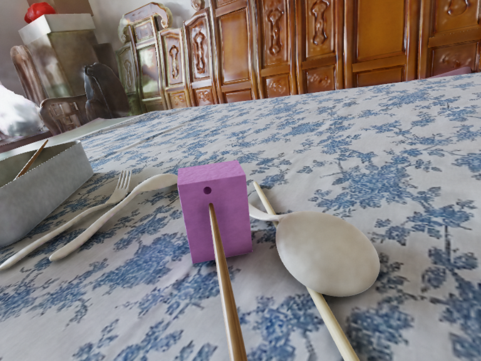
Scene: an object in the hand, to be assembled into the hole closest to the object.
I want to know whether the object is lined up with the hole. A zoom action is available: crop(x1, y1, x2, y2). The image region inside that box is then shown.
crop(150, 150, 250, 250)
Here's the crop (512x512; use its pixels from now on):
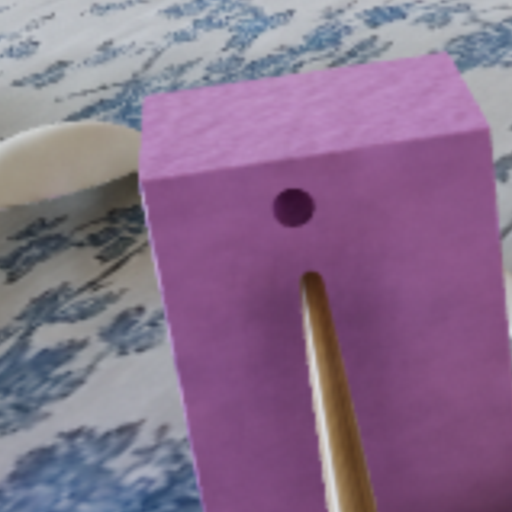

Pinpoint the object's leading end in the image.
[310, 278]

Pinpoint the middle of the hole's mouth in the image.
[293, 207]

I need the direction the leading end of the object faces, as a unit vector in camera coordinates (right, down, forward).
[-0.19, -0.50, 0.85]

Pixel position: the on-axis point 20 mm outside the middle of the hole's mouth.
[306, 279]

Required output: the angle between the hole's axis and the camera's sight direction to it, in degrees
23.6 degrees

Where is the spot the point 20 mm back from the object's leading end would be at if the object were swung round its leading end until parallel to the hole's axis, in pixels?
[325, 358]

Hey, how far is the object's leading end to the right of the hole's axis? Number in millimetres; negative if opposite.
0

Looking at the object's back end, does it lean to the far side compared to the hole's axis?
Yes

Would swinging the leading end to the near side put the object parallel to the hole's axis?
No

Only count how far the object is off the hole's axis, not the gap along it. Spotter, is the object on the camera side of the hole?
No

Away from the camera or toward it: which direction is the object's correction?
Toward the camera.
